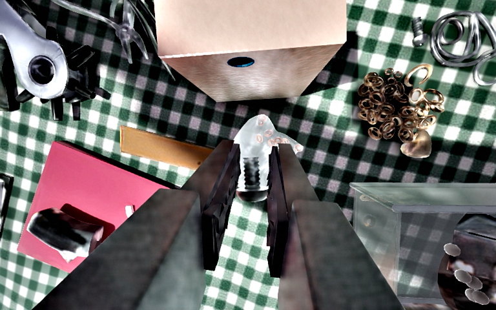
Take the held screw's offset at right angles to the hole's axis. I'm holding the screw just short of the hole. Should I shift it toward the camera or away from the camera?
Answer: I should shift it toward the camera.
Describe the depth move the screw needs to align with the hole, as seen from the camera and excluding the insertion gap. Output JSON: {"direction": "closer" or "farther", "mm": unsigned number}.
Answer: {"direction": "closer", "mm": 3.7}
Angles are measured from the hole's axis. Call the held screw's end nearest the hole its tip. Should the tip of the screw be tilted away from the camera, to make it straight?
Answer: No
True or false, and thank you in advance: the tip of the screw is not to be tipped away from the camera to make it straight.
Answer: True
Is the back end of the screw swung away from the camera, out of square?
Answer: No
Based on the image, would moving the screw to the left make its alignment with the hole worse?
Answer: No
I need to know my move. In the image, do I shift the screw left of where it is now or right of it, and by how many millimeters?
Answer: Left of it, 2.0 mm
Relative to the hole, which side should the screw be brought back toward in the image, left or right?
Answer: Left
